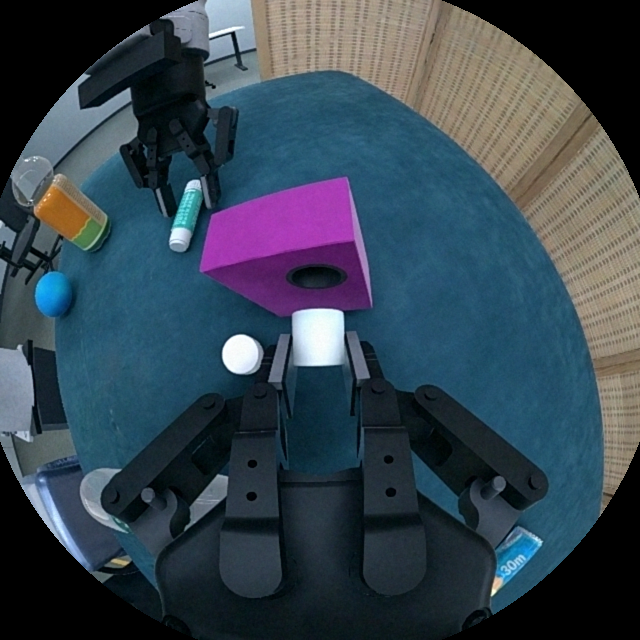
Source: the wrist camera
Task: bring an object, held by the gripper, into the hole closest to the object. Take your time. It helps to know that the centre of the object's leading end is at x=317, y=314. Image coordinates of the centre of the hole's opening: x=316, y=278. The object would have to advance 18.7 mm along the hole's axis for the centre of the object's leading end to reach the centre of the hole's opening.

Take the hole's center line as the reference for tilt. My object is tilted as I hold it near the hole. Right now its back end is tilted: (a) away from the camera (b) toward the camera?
a

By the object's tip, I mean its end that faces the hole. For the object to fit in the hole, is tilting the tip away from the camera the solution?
Yes

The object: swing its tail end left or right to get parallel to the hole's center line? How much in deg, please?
0 deg
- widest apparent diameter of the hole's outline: 51 px
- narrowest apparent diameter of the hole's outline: 21 px
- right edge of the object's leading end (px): x=343, y=313
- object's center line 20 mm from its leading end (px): x=318, y=354
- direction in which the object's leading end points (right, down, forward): [-0.03, -0.99, 0.17]
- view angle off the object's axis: 79 deg
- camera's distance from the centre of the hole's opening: 12.1 cm
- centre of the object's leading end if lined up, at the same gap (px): x=317, y=313
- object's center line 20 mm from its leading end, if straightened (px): x=318, y=354
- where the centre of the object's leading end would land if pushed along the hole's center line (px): x=317, y=279
